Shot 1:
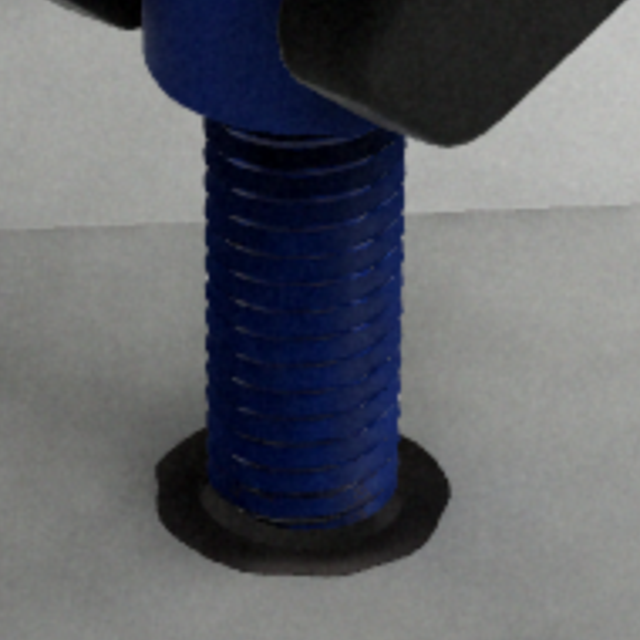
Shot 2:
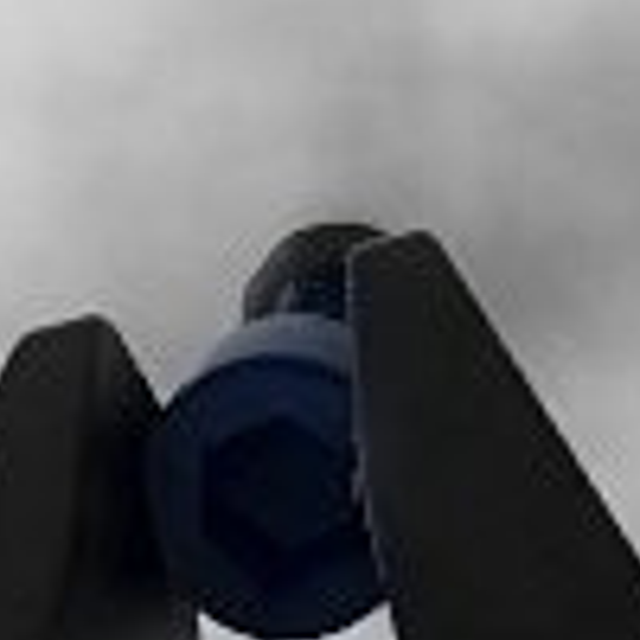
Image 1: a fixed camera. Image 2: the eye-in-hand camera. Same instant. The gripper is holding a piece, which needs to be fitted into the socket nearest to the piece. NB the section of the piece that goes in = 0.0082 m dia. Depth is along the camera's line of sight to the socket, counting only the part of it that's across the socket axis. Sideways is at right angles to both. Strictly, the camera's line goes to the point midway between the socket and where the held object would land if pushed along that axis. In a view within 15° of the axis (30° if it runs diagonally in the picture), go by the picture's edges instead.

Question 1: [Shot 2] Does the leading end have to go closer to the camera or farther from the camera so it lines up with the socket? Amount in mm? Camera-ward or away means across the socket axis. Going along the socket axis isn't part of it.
0 mm
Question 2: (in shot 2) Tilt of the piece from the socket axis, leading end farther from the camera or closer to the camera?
Farther
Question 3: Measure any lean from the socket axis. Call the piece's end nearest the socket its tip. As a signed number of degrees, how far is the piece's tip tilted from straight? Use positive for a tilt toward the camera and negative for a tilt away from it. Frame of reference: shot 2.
-2°
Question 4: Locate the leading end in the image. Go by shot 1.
(302, 479)
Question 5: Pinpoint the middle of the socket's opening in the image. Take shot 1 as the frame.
(302, 489)
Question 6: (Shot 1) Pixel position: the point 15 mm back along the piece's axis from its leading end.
(304, 175)
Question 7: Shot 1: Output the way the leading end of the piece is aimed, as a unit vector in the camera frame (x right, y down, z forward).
[0.00, 0.82, 0.57]
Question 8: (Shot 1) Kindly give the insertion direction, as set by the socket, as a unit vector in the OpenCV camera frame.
[-0.02, 0.83, 0.55]
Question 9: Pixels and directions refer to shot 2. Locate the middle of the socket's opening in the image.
(346, 333)
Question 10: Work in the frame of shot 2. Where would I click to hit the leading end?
(350, 338)
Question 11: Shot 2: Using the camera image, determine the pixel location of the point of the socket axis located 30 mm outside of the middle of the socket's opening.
(271, 529)
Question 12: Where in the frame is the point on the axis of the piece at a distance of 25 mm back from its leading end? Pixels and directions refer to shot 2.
(288, 476)
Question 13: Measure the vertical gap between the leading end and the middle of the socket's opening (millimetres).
0 mm
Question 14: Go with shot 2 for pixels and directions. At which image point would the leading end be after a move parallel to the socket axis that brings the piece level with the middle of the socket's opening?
(350, 336)
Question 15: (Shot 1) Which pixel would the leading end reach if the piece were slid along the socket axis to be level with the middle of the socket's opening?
(302, 485)
